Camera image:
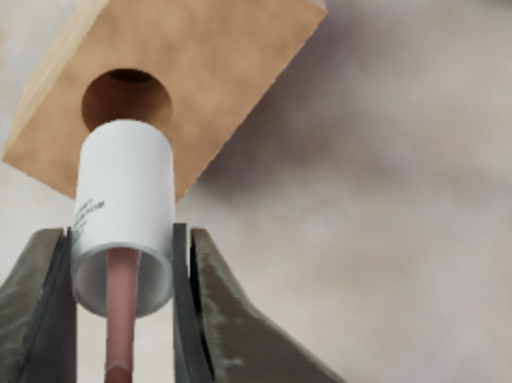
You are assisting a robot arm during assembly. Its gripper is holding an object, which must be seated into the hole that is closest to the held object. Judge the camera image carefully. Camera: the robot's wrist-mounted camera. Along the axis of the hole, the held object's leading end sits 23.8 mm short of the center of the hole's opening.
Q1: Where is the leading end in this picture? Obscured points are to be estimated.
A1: [126, 155]
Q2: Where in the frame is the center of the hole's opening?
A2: [126, 109]
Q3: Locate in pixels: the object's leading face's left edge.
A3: [80, 151]
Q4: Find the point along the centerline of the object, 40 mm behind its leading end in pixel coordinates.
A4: [120, 327]
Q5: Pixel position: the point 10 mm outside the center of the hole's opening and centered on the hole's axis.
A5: [124, 134]
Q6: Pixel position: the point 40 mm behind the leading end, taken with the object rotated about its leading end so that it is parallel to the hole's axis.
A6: [113, 304]
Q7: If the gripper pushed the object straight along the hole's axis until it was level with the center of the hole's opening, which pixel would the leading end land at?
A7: [132, 93]
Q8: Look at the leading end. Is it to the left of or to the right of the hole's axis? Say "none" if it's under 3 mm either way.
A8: none
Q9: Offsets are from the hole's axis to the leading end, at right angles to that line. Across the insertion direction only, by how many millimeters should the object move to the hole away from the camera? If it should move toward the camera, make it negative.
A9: +3.6 mm
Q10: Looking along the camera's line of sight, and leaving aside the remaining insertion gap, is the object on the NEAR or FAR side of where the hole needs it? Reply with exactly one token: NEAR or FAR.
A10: NEAR
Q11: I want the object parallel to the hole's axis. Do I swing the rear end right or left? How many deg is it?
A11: Left, 2 deg
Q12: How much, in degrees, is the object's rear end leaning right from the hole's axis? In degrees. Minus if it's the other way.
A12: 2
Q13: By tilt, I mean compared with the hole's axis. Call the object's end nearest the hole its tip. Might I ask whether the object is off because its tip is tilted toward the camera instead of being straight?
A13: Yes
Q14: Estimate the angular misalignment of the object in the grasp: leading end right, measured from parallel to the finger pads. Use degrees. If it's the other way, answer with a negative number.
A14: 0
